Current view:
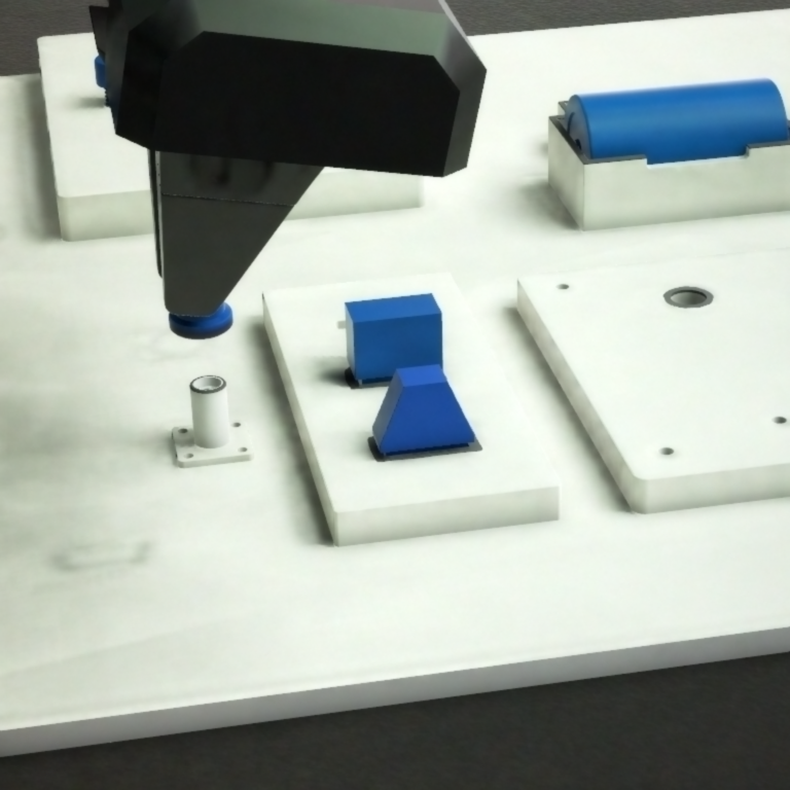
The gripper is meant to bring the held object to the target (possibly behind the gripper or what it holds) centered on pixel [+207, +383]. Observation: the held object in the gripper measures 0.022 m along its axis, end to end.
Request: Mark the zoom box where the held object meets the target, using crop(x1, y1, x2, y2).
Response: crop(140, 270, 270, 400)
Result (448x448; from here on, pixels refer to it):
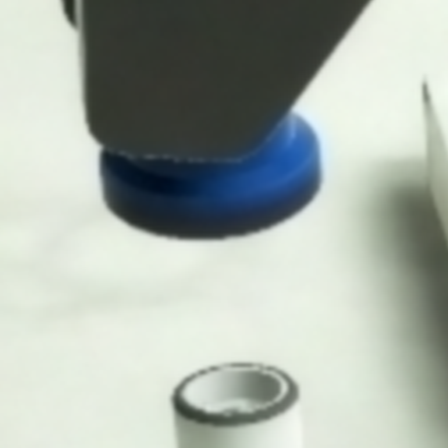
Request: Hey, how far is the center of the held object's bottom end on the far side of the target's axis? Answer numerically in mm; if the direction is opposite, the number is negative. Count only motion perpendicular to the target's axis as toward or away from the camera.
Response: -0.6
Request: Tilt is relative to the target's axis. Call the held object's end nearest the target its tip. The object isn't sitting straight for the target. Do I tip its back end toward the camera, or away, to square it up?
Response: Away
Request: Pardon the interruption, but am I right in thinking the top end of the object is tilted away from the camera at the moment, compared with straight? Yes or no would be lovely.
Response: No
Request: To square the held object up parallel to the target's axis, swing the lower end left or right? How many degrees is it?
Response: left, 0.6 deg
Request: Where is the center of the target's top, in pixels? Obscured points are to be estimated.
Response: [234, 389]
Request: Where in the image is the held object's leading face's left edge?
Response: [102, 199]
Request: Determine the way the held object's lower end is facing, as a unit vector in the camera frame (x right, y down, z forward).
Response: [0.03, 0.86, 0.51]
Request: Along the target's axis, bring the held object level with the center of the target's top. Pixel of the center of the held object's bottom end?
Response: [228, 394]
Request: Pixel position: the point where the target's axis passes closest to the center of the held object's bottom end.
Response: [219, 186]
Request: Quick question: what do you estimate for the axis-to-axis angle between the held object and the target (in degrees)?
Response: 3.3 deg
